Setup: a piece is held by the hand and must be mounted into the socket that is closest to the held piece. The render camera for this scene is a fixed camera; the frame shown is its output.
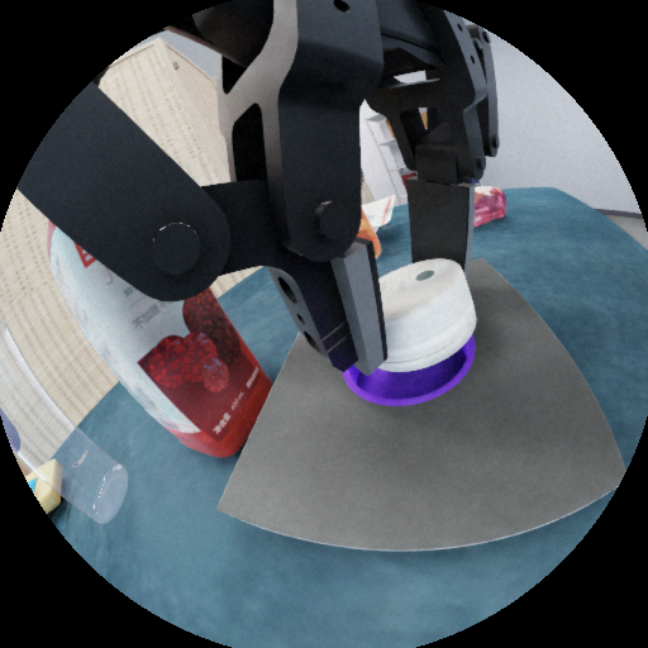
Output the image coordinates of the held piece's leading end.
(419, 330)

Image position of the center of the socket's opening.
(406, 348)

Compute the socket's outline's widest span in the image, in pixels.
123

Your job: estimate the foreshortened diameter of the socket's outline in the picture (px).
82

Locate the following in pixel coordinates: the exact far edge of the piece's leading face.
(412, 306)

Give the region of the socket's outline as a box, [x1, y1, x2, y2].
[348, 313, 468, 398]

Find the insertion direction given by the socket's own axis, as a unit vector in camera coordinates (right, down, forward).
[0.39, 0.80, 0.46]

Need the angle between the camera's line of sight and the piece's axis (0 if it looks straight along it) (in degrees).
60

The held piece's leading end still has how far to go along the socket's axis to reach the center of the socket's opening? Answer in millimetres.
3.7 mm

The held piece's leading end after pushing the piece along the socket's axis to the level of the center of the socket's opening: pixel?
(421, 338)

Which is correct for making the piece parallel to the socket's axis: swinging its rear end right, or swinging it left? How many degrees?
8° right

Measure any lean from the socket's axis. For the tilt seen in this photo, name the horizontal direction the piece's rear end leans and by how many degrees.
Left, 8°

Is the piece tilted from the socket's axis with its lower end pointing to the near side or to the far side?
Near side

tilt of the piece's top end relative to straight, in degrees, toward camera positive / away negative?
-6°

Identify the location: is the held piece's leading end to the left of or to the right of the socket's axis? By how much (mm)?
5.7 mm right

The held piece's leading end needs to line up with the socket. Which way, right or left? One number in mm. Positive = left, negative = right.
5.7

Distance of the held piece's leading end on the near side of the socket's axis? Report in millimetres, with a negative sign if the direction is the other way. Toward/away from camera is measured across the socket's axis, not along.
-3.2

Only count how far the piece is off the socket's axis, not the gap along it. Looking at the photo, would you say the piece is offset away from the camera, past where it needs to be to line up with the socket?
Yes

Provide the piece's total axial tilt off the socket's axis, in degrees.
10
